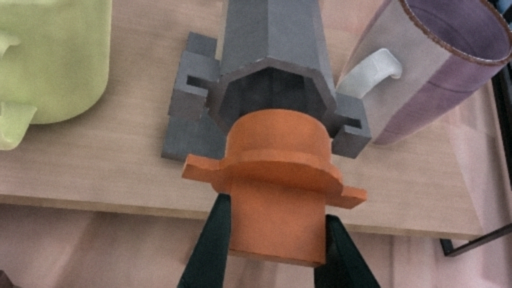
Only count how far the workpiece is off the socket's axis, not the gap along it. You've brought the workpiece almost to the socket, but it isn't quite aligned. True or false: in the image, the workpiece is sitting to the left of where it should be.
False

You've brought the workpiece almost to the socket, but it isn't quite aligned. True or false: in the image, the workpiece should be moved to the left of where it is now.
True

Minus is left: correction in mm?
-2.5 mm

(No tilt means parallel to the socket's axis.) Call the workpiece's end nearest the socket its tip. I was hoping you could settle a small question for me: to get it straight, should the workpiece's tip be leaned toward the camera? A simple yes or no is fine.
No

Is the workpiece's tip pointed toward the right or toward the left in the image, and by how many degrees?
Toward the right, 4.4°

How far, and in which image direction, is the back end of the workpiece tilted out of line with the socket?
4.4° to the left
